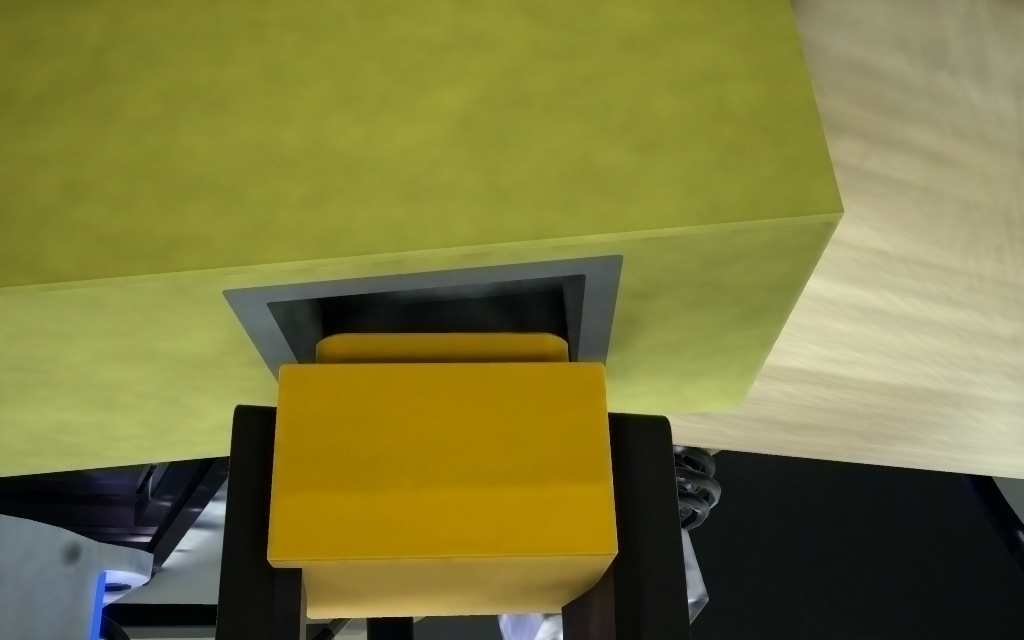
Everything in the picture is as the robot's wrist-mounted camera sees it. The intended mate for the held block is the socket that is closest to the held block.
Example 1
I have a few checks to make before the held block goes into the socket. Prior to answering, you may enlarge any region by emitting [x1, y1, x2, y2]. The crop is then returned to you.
[140, 40, 740, 640]
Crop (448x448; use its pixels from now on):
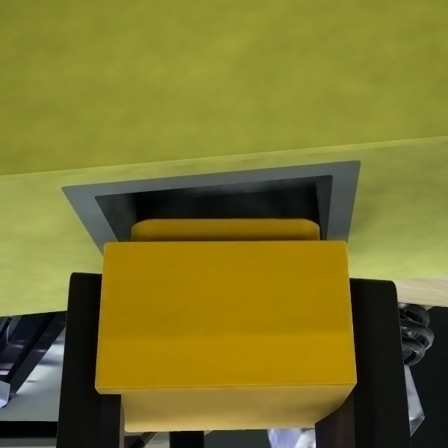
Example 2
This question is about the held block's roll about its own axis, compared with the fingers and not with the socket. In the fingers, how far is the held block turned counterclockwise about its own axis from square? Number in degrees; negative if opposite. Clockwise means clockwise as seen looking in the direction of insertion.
+6.7
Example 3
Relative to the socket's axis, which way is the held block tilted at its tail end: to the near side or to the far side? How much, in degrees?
near side, 0.2°
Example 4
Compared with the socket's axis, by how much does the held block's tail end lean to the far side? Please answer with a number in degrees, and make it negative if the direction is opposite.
-0.2
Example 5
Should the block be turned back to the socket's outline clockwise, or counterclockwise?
counterclockwise
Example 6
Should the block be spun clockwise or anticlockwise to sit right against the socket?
anticlockwise
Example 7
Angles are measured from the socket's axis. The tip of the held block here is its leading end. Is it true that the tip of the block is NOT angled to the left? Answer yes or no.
yes
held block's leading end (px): x=226, y=253
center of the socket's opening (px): x=223, y=231
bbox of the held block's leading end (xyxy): [129, 217, 321, 283]
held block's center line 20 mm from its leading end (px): x=226, y=384
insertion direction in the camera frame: [-0.09, -0.91, 0.41]
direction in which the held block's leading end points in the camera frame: [-0.03, -0.91, 0.42]
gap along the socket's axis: 4 mm
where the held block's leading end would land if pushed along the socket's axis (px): x=224, y=231
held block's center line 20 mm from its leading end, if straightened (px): x=235, y=383
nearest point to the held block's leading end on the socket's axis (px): x=225, y=253
